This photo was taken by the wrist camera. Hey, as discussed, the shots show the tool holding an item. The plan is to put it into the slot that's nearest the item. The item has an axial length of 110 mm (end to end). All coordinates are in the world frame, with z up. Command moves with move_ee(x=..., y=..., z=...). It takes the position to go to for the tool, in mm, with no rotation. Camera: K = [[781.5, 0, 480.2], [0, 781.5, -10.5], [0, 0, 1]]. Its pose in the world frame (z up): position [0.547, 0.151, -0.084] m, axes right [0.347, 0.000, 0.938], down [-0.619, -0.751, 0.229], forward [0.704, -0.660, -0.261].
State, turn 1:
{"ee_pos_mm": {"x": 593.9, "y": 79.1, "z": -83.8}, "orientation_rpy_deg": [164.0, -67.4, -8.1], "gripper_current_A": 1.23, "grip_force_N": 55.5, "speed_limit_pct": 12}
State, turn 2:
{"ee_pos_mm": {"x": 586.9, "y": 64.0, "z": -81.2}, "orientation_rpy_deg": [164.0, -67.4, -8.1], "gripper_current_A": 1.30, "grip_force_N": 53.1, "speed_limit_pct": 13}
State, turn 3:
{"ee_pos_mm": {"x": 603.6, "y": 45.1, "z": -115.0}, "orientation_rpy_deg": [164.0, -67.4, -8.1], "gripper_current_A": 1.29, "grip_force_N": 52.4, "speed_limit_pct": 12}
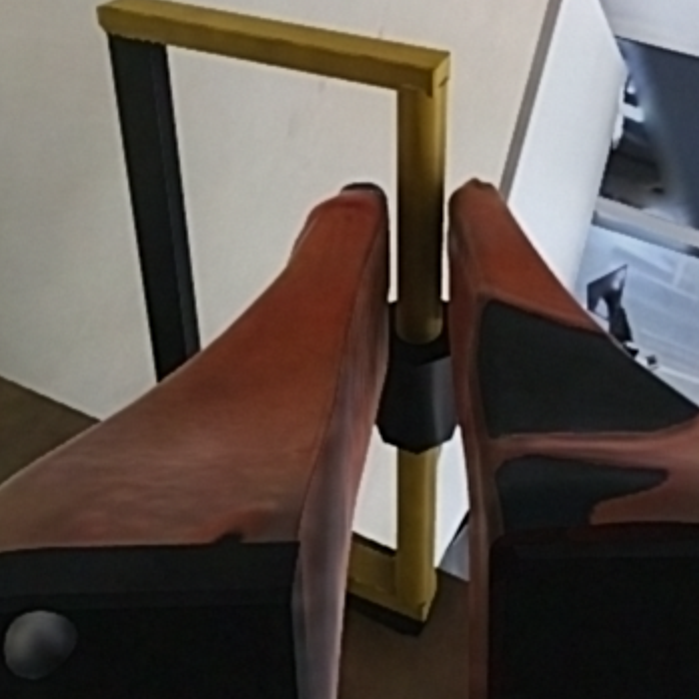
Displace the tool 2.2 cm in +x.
move_ee(x=625.6, y=45.1, z=-115.0)
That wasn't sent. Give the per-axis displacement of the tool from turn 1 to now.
{"x": 9.7, "y": -34.0, "z": -31.2}
